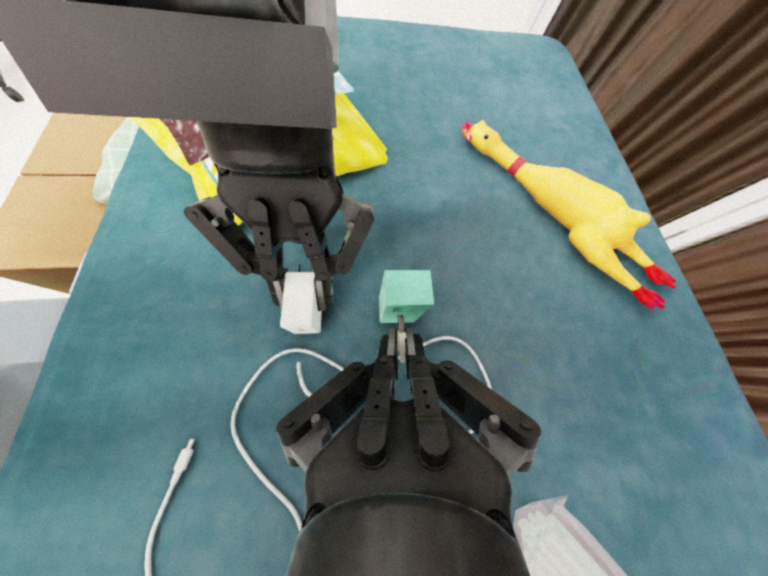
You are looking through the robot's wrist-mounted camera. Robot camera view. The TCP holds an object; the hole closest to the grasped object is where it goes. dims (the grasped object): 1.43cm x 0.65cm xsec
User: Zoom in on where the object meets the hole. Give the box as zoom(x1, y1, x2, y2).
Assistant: zoom(350, 290, 450, 390)
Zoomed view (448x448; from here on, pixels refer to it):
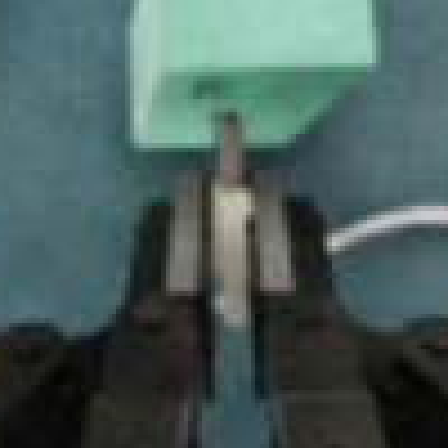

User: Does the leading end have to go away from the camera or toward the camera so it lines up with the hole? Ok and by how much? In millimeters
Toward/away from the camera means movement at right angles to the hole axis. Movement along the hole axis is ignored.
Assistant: Can't tell exactly from this view: somewhere between 1 mm toward and 15 mm away. A closer look or another angle would help.

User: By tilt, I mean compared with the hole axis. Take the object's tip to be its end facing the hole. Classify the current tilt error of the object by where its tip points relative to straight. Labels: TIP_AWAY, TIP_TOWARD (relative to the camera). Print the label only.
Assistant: TIP_TOWARD

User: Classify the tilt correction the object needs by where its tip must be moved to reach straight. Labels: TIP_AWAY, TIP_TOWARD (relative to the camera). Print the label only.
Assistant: TIP_AWAY
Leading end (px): (226, 117)
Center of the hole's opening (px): (215, 87)
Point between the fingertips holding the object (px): (230, 234)
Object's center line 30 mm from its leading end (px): (233, 283)
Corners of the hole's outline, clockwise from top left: (198, 76), (245, 76), (231, 97), (187, 97)
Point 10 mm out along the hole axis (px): (218, 141)
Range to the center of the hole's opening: 18.8 cm
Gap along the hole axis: 6 mm
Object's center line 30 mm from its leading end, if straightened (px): (237, 292)
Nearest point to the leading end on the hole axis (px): (217, 120)
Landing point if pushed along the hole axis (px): (224, 83)
